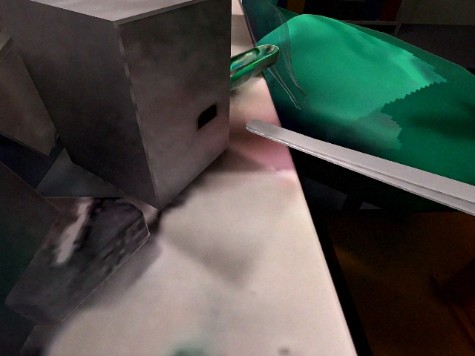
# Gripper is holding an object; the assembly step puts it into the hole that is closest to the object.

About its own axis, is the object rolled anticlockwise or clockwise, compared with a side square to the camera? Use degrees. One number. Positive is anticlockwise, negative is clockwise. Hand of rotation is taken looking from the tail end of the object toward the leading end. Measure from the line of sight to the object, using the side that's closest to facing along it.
29

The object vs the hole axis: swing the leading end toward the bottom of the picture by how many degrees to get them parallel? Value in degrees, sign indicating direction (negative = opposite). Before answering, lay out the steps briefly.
Leading end at (249, 123)
50 mm back along its center line: (383, 167)
If it were straight, that would be at (381, 170)
The difference has a component of 2.9 px toward the top of the picture
At about 3.13 px/mm, that's 2.9 / 3.13 = 0.9 mm
Its tail end leans asin(0.9 / 50) = 1° that way, so its leading end points toward the bottom of the picture
Answer: -1

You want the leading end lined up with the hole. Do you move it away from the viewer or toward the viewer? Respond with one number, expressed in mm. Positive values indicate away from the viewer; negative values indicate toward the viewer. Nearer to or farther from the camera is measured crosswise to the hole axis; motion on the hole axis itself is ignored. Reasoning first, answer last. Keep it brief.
Leading end at (249, 123), hole at (207, 115)
Gap along the axis ≈ 12.8 mm
Pushed straight in, it lands at (222, 113)
Its miss has a component of 13.4 px away from the viewer
Scale that way ≈ 1.27 px/mm
Offset = 13.4 / 1.27 = 10.6 mm
Answer: -10.6

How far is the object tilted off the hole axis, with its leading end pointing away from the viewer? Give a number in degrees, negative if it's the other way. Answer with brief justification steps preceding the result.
If it were straight, the object would be seen about 67° from end-on
It's seen about 66° from end-on
Its tail end leans 67 - 66 = 1° toward the viewer, so its leading end points away from the viewer
Answer: 1

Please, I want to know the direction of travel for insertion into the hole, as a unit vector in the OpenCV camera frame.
[-0.86, -0.38, 0.35]

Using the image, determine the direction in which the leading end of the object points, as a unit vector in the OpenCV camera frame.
[-0.85, -0.36, 0.38]

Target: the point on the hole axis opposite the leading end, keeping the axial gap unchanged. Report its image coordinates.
(236, 126)

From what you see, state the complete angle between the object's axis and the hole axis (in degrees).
2°

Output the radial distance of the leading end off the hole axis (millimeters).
10.8 mm
